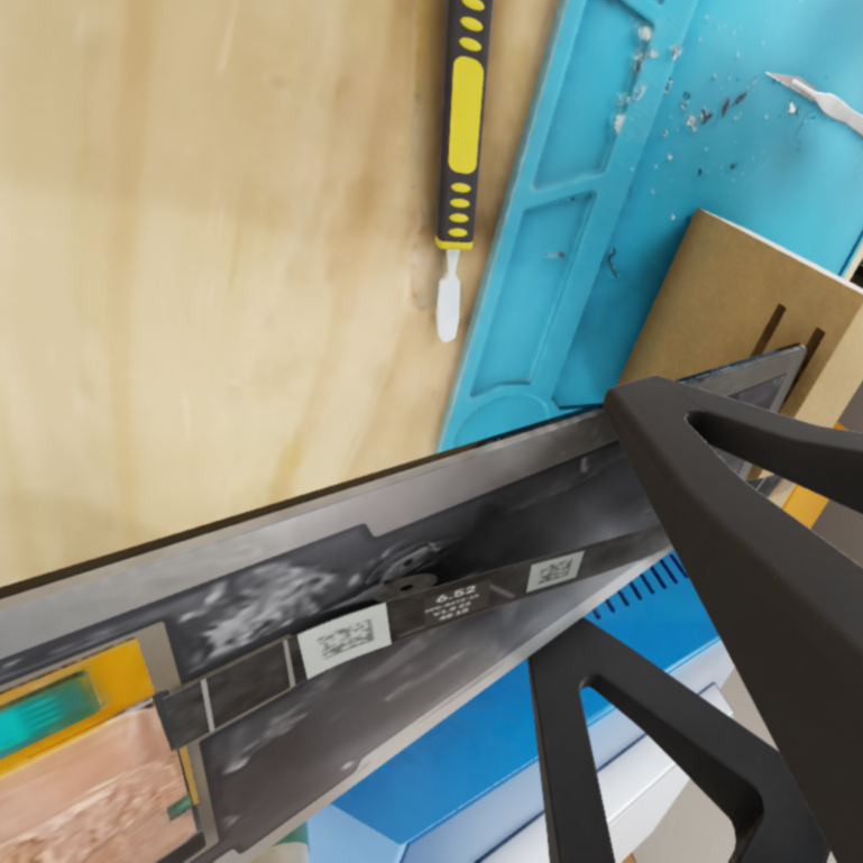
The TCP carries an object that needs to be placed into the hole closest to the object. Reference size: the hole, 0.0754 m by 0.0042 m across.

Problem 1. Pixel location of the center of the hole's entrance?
x=771, y=416
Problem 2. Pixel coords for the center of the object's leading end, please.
x=765, y=430
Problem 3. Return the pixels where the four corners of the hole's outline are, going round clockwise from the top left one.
x=816, y=326, x=826, y=332, x=730, y=496, x=723, y=488
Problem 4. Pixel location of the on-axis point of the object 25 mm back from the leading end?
x=725, y=453
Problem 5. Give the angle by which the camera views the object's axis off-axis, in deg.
35
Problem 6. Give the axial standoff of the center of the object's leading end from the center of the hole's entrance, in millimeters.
8.1
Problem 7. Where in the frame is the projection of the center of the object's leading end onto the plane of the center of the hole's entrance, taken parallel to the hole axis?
x=777, y=429
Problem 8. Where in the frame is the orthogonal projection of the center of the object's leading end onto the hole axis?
x=759, y=417
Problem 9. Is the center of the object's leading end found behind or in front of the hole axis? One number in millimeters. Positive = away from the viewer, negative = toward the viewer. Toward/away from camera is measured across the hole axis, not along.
-1.9
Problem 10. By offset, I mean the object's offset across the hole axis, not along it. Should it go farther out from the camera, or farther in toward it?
Farther out from the camera, 1.9 mm.
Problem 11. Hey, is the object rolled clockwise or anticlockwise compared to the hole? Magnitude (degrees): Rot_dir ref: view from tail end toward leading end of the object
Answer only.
1° anticlockwise
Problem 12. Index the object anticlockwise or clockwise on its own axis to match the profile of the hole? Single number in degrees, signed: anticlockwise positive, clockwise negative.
-1
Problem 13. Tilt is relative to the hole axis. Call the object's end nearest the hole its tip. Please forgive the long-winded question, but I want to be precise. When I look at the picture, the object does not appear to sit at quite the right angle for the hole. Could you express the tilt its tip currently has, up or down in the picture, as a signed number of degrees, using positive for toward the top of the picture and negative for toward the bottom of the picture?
+12°
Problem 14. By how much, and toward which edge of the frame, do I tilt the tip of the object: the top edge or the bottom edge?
12° toward the bottom edge
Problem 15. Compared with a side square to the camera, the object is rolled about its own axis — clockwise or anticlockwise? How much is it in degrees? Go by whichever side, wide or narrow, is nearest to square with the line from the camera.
28° anticlockwise
